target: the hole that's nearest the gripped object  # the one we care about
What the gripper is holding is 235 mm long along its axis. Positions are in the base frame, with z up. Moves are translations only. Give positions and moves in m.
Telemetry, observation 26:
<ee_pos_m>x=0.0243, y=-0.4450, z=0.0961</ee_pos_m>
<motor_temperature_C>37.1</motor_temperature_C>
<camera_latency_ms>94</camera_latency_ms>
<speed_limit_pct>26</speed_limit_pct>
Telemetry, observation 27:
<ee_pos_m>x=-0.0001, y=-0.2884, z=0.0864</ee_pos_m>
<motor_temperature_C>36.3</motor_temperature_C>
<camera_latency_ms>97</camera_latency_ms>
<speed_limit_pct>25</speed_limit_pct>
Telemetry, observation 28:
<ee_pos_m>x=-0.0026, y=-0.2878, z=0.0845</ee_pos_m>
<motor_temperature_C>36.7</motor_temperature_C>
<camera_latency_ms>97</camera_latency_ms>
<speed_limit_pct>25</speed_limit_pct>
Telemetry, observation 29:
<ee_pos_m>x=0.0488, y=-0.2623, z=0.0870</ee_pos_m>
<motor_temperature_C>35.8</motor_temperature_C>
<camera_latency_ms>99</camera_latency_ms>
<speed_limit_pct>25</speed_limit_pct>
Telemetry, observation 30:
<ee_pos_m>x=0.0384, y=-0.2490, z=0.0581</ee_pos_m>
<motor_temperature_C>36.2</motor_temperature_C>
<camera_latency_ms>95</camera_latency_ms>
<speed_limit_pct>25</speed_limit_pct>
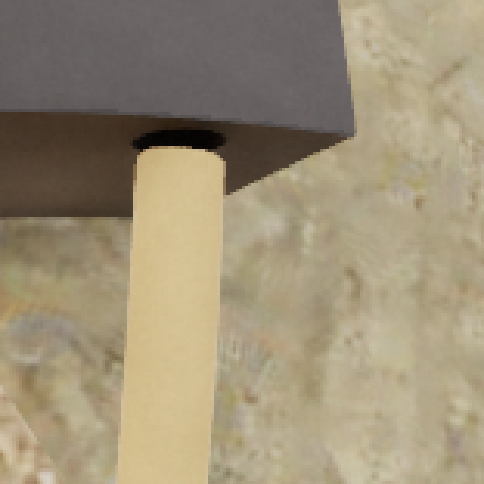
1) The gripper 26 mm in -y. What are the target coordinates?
x=0.0384, y=-0.2750, z=0.0581
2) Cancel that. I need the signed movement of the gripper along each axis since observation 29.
x=-0.0104, y=0.0133, z=-0.0289
